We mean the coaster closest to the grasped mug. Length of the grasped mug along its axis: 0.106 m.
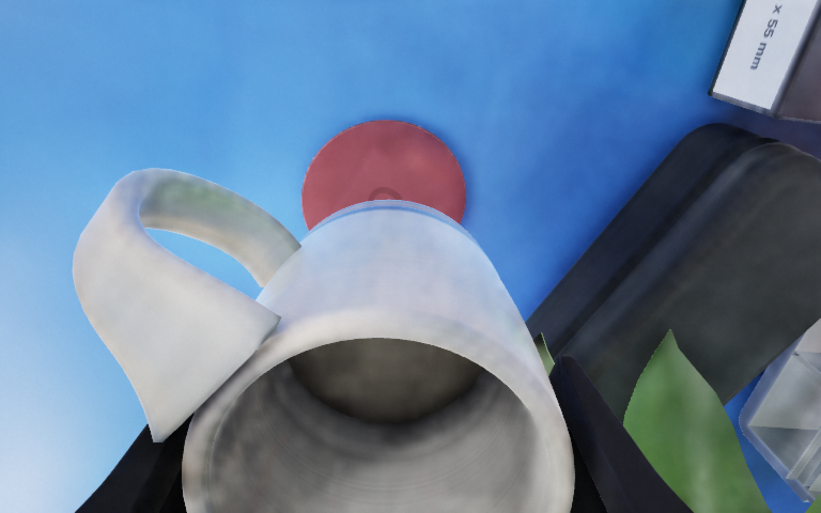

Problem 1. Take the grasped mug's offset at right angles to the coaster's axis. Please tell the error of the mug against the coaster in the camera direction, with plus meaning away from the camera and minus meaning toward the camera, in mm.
-1 mm

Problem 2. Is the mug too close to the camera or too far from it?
Too close

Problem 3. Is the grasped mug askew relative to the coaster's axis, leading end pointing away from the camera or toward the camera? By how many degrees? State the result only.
14° away

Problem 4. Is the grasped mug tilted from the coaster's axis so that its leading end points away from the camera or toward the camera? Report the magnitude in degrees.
14° away

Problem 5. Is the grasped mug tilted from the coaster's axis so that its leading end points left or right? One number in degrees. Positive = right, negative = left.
3

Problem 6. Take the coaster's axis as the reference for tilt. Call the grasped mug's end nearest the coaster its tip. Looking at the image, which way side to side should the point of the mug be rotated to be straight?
Left

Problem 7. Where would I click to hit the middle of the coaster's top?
[385, 203]

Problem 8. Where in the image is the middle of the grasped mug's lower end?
[388, 307]

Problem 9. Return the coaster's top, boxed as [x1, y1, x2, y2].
[301, 120, 466, 274]

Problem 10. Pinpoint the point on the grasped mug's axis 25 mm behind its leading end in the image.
[388, 334]

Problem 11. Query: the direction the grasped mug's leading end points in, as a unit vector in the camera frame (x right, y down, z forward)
[-0.04, -0.26, 0.97]

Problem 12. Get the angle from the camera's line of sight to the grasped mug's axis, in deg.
20

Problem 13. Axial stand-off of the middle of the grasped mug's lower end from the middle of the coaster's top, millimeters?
101 mm

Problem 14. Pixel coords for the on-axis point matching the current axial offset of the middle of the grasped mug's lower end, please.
[407, 306]

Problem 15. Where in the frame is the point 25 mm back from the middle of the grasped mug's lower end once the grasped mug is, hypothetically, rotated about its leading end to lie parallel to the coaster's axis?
[395, 349]

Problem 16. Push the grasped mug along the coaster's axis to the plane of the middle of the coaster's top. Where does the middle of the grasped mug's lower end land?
[372, 203]
